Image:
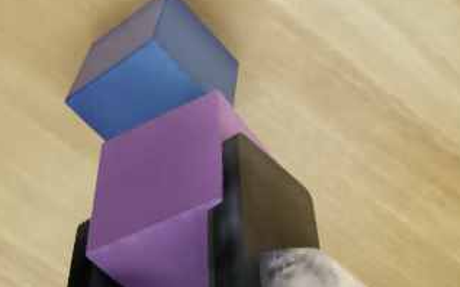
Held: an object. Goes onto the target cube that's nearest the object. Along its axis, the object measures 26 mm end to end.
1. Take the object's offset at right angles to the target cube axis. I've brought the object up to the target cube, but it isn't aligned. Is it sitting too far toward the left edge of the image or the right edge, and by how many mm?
The right edge, 11 mm
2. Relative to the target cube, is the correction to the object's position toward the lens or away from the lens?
Away from the lens
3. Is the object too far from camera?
No
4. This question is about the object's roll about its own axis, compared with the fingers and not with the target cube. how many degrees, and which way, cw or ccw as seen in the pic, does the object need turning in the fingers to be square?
8° ccw
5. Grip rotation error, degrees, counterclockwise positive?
-8°
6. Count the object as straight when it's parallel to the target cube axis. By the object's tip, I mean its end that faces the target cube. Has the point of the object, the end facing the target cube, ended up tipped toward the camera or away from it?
Toward the camera
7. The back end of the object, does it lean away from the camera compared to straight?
Yes
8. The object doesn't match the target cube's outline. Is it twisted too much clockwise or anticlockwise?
clockwise
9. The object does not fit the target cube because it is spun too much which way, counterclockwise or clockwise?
clockwise
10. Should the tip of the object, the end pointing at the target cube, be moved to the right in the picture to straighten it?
Yes
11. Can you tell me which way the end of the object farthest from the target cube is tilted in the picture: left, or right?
Right
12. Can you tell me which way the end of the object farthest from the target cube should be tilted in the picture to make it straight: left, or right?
Left
